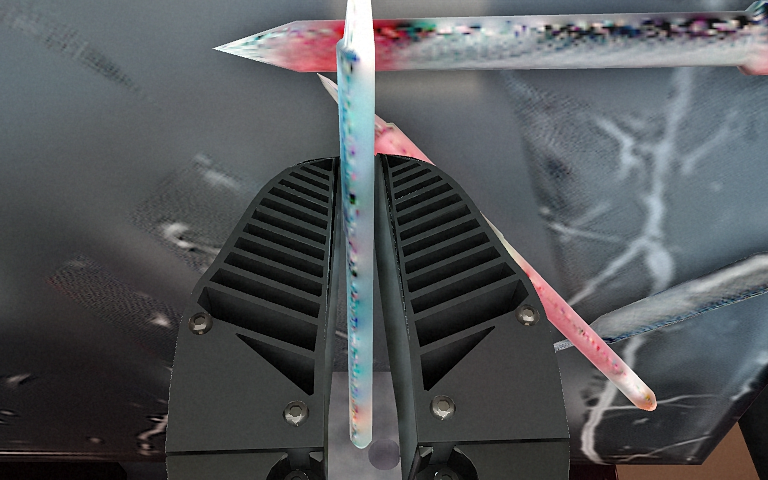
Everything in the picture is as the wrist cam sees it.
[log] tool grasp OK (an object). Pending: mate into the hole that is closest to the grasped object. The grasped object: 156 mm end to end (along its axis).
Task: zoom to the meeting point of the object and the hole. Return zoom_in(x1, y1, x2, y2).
zoom_in(310, 360, 430, 480)
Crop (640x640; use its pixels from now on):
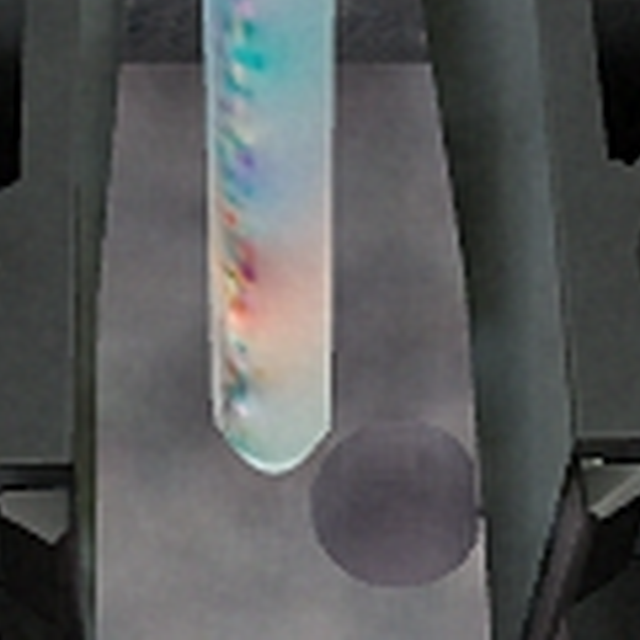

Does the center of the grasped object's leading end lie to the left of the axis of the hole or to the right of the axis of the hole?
Left

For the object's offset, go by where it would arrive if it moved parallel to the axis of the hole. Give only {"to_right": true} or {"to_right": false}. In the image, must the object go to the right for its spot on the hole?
{"to_right": true}

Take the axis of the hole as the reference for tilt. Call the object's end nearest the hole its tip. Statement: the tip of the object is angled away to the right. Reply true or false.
false

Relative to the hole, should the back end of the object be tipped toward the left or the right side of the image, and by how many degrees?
Toward the left side, 4 degrees

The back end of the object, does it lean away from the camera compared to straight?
Yes

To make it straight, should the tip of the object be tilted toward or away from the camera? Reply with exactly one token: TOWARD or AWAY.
AWAY
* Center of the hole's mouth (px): (399, 503)
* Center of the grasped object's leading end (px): (275, 441)
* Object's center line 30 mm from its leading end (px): (272, 162)
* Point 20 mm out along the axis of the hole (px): (386, 357)
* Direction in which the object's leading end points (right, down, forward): [-0.02, 0.72, 0.69]
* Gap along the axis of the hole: 9.8 mm
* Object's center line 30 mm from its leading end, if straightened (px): (239, 198)
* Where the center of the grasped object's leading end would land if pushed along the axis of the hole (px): (285, 509)
